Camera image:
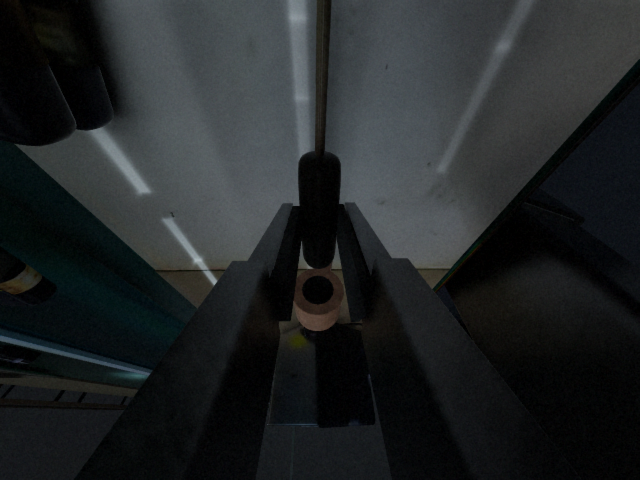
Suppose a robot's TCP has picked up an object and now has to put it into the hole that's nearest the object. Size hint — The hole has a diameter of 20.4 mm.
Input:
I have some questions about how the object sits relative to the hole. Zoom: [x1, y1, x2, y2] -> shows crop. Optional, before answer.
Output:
[210, 130, 410, 330]
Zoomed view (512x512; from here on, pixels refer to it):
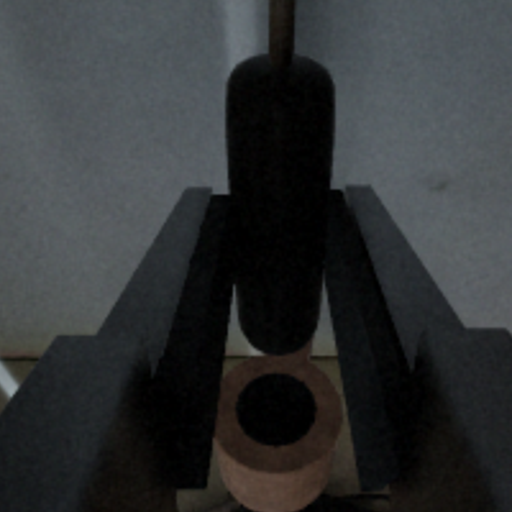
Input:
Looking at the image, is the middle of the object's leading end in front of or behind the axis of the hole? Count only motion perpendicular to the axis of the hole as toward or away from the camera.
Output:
in front
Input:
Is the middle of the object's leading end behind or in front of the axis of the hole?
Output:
in front
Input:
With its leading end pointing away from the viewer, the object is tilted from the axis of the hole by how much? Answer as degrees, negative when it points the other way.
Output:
+2
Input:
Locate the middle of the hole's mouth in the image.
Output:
(276, 407)
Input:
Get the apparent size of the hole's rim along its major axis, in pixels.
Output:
75 px
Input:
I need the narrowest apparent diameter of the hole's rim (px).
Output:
68 px
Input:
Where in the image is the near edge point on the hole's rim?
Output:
(275, 443)
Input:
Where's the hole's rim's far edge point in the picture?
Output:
(276, 375)
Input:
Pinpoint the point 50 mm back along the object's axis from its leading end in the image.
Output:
(280, 94)
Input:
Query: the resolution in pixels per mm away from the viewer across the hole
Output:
3.3
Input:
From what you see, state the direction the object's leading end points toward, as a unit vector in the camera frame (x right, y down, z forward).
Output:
[-0.01, 0.66, 0.75]
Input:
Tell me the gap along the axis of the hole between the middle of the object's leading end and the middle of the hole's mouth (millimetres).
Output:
43.4 mm
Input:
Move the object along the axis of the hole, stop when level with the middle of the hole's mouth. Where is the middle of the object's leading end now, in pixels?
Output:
(277, 430)
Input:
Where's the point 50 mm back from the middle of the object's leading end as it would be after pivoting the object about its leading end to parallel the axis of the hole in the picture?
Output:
(281, 89)
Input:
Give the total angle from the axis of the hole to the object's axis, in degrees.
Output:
2 deg
